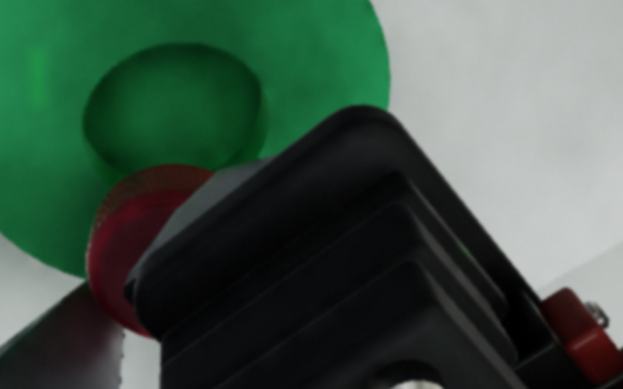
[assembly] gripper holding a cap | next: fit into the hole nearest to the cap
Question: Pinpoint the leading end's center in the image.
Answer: (175, 240)

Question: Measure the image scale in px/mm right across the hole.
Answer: 5.6

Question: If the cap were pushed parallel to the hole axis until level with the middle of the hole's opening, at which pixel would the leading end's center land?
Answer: (170, 214)

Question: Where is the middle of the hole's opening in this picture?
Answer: (177, 128)

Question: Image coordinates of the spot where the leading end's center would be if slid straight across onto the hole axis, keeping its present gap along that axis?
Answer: (183, 152)

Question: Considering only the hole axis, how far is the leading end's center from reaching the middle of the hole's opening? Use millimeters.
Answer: 7.6 mm

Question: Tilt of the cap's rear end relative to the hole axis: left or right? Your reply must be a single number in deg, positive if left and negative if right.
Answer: 7

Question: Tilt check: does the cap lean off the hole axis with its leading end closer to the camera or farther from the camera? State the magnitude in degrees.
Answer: farther, 13°

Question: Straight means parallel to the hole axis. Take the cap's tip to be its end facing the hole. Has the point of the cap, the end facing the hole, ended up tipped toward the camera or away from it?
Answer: Away from it

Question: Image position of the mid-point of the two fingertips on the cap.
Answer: (163, 241)

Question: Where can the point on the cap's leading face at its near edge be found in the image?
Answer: (159, 164)

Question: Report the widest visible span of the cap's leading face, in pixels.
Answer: 167 px

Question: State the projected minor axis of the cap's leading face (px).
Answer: 145 px

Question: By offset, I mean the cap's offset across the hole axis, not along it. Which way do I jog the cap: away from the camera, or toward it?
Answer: toward
